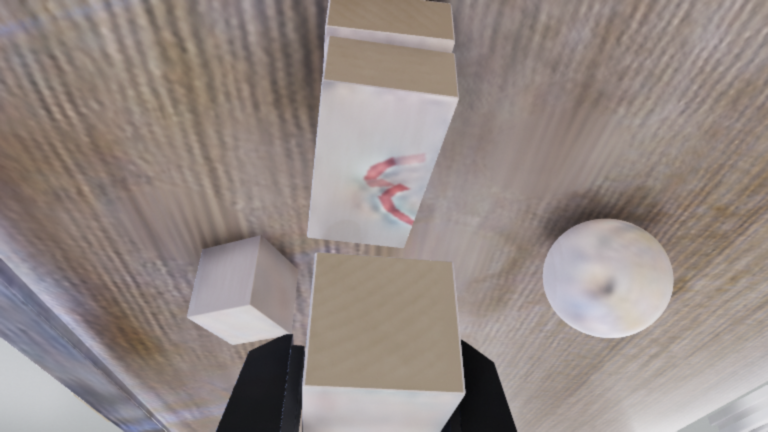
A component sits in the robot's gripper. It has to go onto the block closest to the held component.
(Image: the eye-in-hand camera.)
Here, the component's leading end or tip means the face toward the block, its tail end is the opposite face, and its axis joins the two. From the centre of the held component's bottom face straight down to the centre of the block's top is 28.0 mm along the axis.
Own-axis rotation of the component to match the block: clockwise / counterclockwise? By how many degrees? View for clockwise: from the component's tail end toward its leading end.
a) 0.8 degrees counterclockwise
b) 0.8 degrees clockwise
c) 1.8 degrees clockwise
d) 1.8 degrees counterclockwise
c
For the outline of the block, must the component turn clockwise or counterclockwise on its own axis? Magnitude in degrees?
1.8 degrees clockwise
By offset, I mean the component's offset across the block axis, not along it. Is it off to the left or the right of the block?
right
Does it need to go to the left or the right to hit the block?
left
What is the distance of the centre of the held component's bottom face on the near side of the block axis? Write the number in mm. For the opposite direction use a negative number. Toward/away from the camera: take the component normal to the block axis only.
-22
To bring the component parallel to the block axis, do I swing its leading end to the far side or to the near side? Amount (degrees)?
1.9 degrees to the near side
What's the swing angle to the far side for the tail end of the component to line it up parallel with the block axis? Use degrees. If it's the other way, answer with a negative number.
+1.9
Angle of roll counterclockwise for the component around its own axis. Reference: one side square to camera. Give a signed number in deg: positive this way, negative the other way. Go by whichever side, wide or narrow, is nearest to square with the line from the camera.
-5.2
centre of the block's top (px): [369, 180]
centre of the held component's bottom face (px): [370, 321]
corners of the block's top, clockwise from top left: [316, 82], [455, 100], [405, 248], [306, 238]
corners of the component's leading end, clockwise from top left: [315, 250], [454, 260], [409, 370], [311, 365]
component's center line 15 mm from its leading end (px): [369, 379]
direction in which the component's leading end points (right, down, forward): [0.00, -0.79, 0.61]
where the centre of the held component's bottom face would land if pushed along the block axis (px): [374, 230]
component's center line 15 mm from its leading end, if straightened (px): [368, 379]
